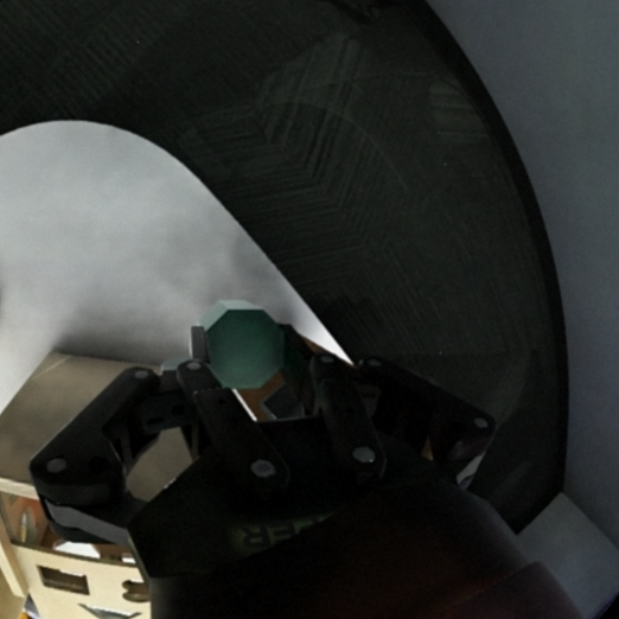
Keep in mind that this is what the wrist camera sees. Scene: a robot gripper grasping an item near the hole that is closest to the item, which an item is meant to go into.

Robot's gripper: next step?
Swing the item's rear end 5.7 deg right and 6.7 deg to the near side, pivoting on its leading end. Turn it 2.7 deg counterclockwise, as seen from its rear end. Move the item 7.2 mm right and 9.3 mm to the near side. Then slide it straight in.
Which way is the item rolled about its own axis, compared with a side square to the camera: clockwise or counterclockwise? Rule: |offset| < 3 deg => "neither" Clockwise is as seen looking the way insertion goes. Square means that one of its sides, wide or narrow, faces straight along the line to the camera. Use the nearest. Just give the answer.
neither
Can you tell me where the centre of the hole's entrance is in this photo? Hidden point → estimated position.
[304, 395]
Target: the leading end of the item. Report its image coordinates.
[262, 364]
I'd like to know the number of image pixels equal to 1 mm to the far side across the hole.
1.1
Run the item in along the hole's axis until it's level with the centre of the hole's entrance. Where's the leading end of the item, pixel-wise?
[287, 395]
